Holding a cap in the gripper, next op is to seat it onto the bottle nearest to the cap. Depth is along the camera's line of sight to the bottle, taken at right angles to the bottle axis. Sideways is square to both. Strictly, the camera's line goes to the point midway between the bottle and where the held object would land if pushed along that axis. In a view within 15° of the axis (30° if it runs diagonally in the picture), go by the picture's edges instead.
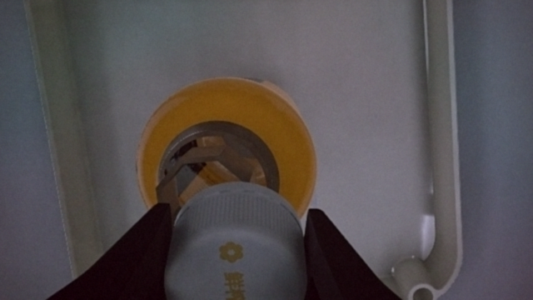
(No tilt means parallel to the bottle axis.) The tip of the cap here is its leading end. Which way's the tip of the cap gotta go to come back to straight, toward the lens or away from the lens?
Away

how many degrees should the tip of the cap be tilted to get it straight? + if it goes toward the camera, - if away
-12°

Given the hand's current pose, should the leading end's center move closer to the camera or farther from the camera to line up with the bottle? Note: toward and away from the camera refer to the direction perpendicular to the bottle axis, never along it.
closer

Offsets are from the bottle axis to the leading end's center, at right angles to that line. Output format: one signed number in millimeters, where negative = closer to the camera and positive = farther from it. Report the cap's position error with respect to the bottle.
2

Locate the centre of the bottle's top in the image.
[204, 203]

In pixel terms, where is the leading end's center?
[238, 238]

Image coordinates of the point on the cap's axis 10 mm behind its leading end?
[236, 263]

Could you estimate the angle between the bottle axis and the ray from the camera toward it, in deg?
19

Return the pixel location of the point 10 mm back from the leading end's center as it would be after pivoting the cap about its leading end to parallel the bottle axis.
[233, 253]

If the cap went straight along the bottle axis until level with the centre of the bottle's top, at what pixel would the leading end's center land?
[241, 229]

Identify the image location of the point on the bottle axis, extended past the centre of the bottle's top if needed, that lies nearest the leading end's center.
[199, 211]
